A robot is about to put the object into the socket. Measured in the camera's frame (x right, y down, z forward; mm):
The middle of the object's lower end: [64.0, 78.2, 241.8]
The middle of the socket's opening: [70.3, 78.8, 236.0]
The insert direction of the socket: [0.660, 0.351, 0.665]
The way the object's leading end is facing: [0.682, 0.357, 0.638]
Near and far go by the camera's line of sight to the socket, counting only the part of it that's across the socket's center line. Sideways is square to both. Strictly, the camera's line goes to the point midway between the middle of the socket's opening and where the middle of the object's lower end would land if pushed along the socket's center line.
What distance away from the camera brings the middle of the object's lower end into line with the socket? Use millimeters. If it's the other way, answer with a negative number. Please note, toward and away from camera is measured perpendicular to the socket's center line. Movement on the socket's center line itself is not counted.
-8.5

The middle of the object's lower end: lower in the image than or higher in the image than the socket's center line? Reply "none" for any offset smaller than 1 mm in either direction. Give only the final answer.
none

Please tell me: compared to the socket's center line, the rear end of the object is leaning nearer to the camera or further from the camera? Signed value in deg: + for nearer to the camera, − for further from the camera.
-2

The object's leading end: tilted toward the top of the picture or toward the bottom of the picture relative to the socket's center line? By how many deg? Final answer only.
0°
